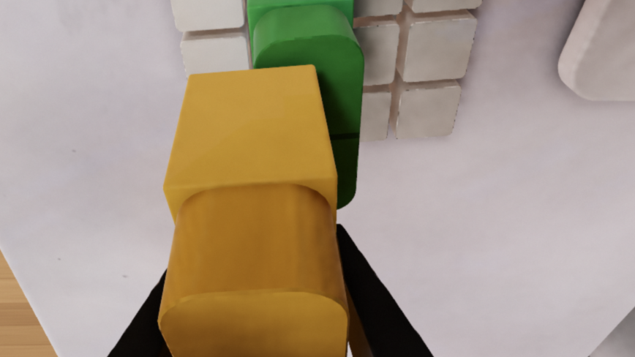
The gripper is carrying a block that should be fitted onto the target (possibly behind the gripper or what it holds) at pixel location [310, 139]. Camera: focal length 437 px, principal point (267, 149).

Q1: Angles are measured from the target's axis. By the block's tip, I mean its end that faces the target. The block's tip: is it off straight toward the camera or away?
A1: Toward, by 2°.
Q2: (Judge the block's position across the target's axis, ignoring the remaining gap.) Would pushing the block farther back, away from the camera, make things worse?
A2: Yes
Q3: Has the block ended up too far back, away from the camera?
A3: Yes
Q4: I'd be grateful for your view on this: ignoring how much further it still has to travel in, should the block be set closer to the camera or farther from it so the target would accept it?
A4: closer
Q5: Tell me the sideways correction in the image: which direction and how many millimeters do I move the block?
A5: Right, 13.8 mm
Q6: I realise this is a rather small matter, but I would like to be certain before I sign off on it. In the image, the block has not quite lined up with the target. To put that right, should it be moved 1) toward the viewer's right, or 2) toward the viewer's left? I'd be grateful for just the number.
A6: 1
